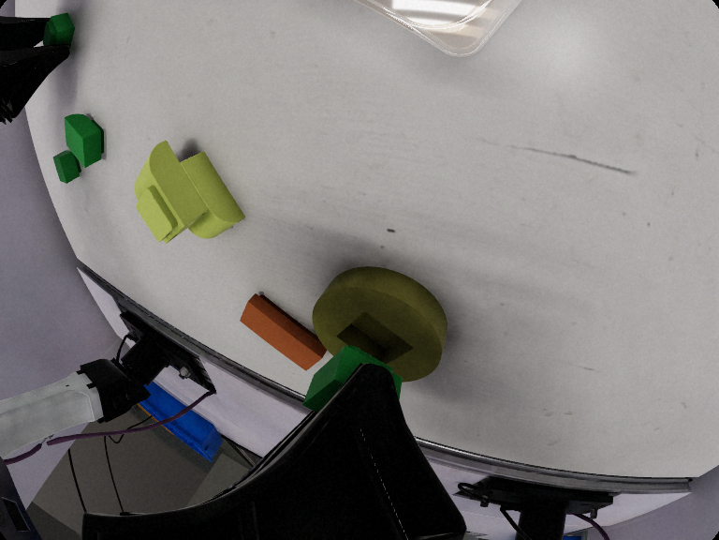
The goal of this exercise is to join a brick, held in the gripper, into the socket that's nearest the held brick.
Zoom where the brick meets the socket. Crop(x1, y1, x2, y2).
crop(260, 220, 440, 400)
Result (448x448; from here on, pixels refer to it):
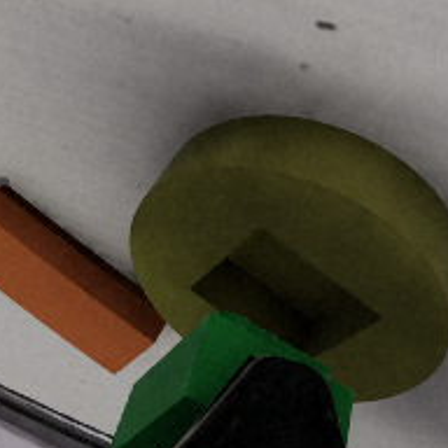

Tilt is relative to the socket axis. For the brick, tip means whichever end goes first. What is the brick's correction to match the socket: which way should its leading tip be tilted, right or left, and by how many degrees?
Right, 9 degrees

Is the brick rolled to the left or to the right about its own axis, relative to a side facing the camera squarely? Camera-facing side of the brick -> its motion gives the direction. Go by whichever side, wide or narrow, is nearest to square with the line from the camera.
Right

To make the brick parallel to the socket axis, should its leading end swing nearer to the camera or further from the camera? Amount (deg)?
7 degrees nearer

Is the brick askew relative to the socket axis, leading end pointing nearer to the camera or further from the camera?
Further

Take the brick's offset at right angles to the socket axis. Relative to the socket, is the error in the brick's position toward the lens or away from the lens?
Toward the lens

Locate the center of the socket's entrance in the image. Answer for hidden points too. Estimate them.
(281, 303)

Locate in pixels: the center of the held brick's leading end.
(244, 369)

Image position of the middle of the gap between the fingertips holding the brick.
(189, 400)

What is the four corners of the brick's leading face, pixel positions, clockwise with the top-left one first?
(156, 366), (223, 304), (338, 371), (262, 423)

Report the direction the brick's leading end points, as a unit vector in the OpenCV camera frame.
[0.19, -0.54, 0.82]

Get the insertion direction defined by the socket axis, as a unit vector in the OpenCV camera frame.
[0.37, -0.57, 0.73]

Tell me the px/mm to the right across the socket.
4.5

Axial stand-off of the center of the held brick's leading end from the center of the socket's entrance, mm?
22.1 mm

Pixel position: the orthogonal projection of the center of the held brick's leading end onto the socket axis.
(243, 382)

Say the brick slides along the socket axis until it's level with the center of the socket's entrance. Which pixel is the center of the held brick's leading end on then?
(283, 290)
